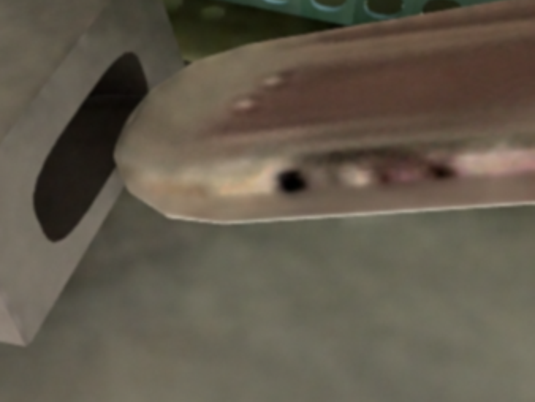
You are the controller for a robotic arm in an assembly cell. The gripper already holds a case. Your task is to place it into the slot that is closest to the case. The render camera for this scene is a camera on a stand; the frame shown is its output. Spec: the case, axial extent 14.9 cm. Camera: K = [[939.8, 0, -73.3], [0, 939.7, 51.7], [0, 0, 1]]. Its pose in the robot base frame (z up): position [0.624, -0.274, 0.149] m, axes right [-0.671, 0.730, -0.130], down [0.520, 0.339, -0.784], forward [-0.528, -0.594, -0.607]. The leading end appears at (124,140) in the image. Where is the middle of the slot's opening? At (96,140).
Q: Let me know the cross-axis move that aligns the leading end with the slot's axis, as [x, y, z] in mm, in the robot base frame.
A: [0.2, 0.0, 0.0]
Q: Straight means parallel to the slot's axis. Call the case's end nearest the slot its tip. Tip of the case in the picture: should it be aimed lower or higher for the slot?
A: higher
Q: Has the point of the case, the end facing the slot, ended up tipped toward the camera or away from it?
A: Toward the camera
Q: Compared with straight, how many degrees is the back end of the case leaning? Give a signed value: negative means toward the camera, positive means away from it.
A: +5.3°
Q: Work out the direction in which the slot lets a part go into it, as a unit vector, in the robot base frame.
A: [0.19, -0.92, -0.34]
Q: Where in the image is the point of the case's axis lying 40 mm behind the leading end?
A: (432,102)
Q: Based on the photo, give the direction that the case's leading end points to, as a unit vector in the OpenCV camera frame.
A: [-0.81, 0.17, 0.57]
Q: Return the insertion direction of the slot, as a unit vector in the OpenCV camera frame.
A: [-0.75, 0.05, 0.66]
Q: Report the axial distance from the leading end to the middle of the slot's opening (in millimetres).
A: 4.7 mm
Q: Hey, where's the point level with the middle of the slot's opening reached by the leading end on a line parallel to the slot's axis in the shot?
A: (96,140)
